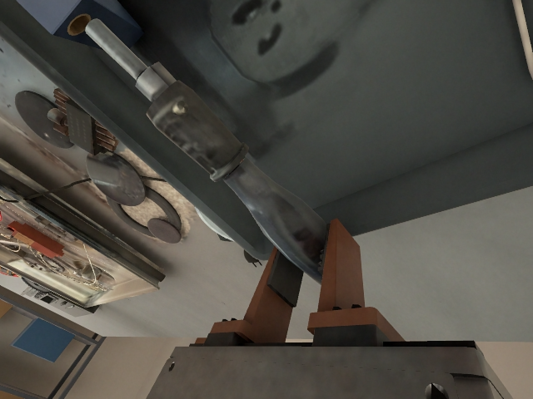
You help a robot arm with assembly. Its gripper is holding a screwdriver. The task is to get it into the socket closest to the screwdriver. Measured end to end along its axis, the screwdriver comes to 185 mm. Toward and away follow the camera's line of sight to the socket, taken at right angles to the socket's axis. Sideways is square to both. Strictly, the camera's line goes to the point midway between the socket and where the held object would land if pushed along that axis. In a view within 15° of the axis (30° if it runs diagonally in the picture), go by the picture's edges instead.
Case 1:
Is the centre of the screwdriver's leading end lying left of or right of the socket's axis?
right
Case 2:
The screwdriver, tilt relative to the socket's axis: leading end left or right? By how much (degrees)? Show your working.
Leading end at (91, 25)
50 mm back along its center line: (188, 123)
If it were straight, that would be at (186, 125)
The difference has a component of 2.2 px right
At about 2.08 px/mm, that's 2.2 / 2.08 = 1.1 mm
Its back end leans asin(1.1 / 50) = 1° that way, so its leading end points left
Answer: left, 1 degree
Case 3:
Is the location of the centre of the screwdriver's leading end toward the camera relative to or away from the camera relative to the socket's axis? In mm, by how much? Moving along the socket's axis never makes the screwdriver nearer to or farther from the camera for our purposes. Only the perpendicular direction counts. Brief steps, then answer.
Leading end at (91, 25), socket at (79, 24)
Gap along the axis ≈ 4.3 mm
Pushed straight in, it lands at (81, 14)
Its miss has a component of 6.2 px toward the camera
Scale that way ≈ 1.51 px/mm
Offset = 6.2 / 1.51 = 4.1 mm
Answer: toward, 4.1 mm
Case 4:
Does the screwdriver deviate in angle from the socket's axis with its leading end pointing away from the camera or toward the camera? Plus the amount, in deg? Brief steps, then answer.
If it were straight, the screwdriver would be seen about 67° from end-on
It's seen about 67° from end-on
Its back end leans 67 - 67 = 0°
Answer: 0 degrees
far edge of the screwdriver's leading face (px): (95, 28)
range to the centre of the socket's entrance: 14.2 cm
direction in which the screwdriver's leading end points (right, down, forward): [-0.64, -0.66, -0.40]
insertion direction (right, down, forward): [-0.63, -0.67, -0.39]
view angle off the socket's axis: 66 degrees
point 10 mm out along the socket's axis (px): (101, 47)
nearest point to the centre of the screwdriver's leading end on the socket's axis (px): (89, 34)
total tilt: 1 degree
